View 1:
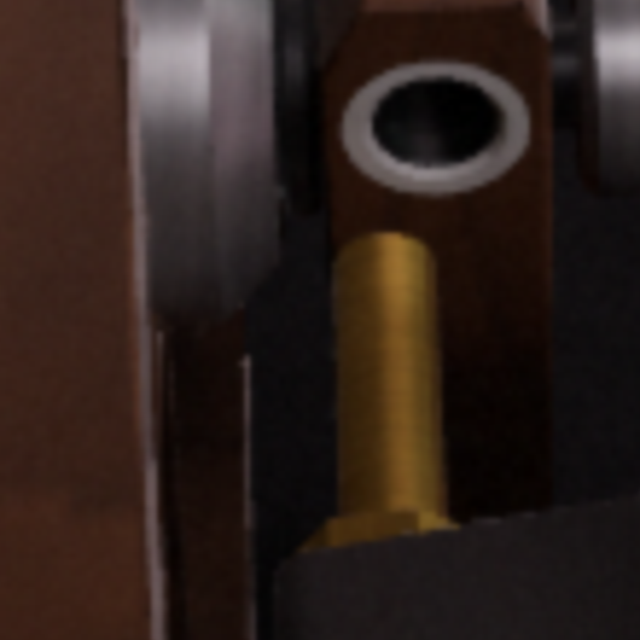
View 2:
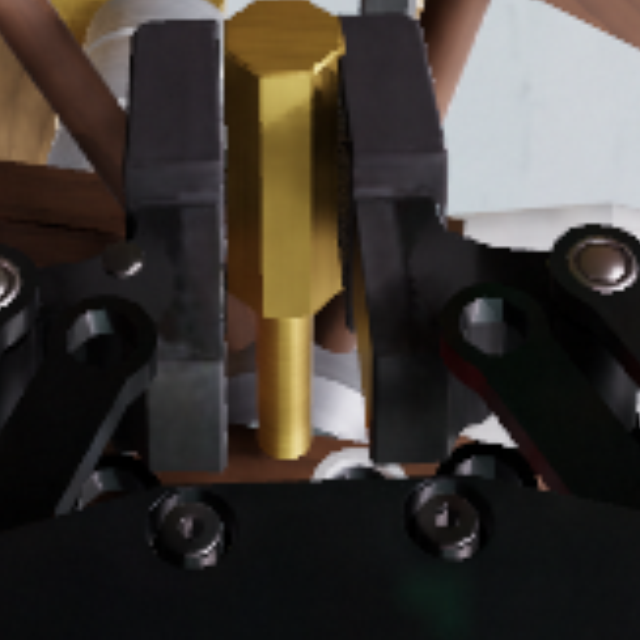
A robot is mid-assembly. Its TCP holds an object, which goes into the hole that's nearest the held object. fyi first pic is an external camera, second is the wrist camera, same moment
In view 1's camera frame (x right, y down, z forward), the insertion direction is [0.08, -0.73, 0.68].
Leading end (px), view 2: (284, 443)
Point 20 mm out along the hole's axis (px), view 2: (366, 321)
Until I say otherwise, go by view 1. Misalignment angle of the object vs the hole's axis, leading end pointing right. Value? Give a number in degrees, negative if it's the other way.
0
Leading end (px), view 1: (383, 253)
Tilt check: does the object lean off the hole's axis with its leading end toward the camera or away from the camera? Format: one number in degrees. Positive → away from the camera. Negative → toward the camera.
-1
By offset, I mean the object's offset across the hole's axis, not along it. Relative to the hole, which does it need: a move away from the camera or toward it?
toward
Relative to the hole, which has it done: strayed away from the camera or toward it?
away
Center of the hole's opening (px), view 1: (435, 127)
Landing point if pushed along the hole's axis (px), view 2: (284, 456)
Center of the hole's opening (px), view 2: (360, 491)
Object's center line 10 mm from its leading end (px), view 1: (389, 409)
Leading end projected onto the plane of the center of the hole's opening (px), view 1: (383, 230)
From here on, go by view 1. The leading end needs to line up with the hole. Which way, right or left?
Right
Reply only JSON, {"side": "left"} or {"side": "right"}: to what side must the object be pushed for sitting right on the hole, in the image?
{"side": "right"}
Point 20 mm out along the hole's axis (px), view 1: (448, 443)
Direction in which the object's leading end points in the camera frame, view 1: [0.08, -0.74, 0.67]
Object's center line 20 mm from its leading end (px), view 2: (284, 274)
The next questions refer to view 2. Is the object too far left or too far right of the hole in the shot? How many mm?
Left, 7.0 mm
